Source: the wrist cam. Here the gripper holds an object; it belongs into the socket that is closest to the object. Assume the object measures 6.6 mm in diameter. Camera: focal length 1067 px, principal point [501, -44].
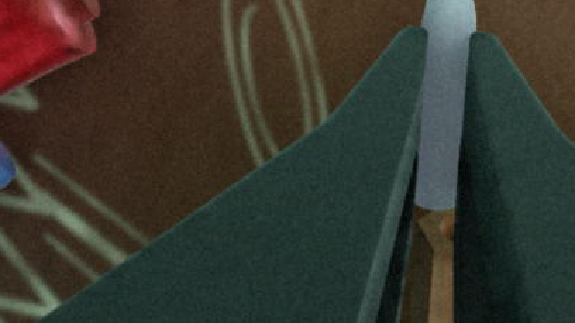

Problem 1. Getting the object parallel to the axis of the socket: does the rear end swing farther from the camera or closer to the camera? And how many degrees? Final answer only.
Closer, 7.3°
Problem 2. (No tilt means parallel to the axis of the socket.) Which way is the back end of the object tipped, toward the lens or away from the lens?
Away from the lens
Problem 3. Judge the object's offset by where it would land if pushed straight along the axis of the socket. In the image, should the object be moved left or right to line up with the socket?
Right
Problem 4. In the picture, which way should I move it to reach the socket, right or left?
right
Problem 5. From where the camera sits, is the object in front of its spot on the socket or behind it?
in front
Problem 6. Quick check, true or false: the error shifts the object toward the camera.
True
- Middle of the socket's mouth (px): [467, 228]
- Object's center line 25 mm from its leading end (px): [449, 13]
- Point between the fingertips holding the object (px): [445, 69]
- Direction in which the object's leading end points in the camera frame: [-0.08, 0.97, 0.24]
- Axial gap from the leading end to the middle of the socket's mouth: 8.3 mm
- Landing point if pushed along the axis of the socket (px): [431, 253]
